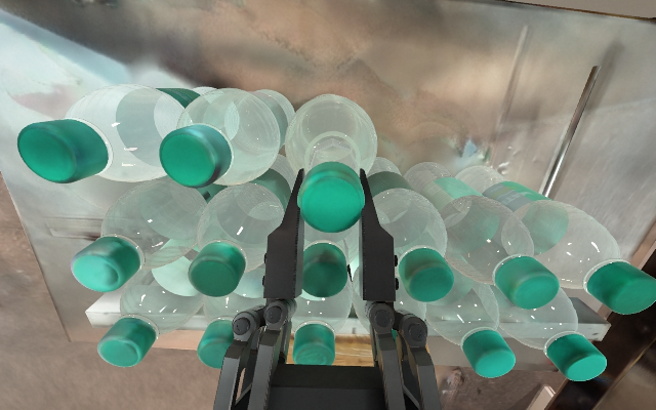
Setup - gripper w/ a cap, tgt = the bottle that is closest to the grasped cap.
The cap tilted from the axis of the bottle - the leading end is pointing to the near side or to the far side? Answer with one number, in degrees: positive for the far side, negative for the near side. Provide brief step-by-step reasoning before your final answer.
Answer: Leading end at (331, 191)
10 mm back along its center line: (331, 198)
If it were straight, that would be at (332, 198)
The difference has a component of 0.2 px to the near side
At about 1.98 px/mm, that's 0.2 / 1.98 = 0.1 mm
Its rear end leans asin(0.1 / 10) = 1° that way, so its leading end points to the far side
Answer: +1
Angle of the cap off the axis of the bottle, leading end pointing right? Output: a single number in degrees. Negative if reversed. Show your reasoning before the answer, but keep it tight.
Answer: Leading end at (331, 191)
10 mm back along its center line: (331, 198)
If it were straight, that would be at (332, 198)
The difference has a component of 1.2 px left
At about 2.13 px/mm, that's 1.2 / 2.13 = 0.6 mm
Its rear end leans asin(0.6 / 10) = 3° that way, so its leading end points right
Answer: +3
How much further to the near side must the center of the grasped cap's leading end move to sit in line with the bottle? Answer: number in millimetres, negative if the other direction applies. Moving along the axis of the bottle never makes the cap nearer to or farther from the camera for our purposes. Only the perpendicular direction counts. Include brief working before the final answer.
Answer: Leading end at (331, 191), bottle at (333, 168)
Gap along the axis ≈ 7.0 mm
Pushed straight on, it lands at (331, 186)
Its miss has a component of 18.4 px to the far side
Scale that way ≈ 1.84 px/mm
Offset = 18.4 / 1.84 = 10.0 mm
Answer: +10.0
